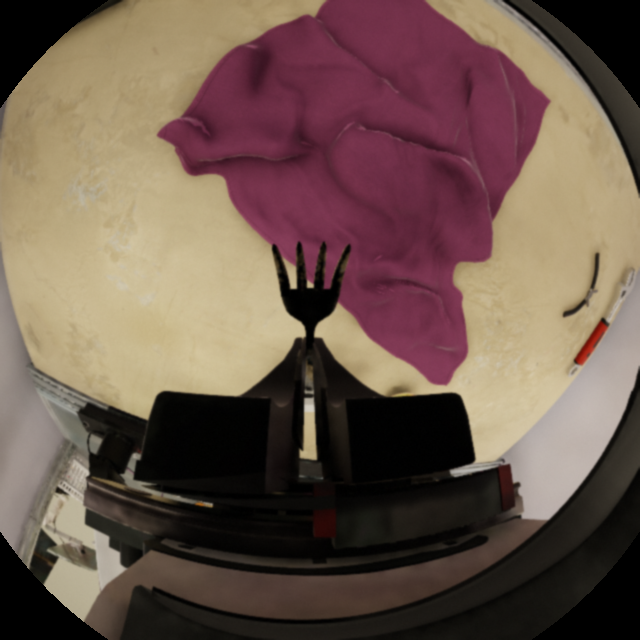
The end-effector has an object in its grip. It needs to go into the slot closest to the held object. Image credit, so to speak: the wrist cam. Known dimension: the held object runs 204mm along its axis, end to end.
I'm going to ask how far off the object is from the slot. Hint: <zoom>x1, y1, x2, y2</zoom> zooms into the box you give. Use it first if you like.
<zoom>260, 330, 360, 430</zoom>
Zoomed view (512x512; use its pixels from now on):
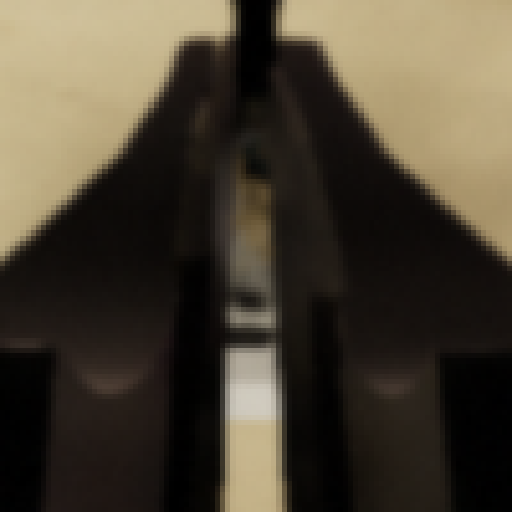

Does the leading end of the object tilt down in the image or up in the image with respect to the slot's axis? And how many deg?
up, 3°

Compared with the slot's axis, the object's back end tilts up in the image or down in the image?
down
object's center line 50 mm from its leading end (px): (254, 247)

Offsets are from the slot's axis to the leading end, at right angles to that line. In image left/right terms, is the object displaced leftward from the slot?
No
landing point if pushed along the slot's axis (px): (253, 312)

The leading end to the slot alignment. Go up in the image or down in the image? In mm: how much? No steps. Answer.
down, 4.8 mm

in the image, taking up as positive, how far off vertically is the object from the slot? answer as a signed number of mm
+4.8 mm
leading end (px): (253, 311)
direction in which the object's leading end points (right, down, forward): [-0.04, 0.46, 0.89]
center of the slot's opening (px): (244, 336)
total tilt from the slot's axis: 3°
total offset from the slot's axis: 5.1 mm
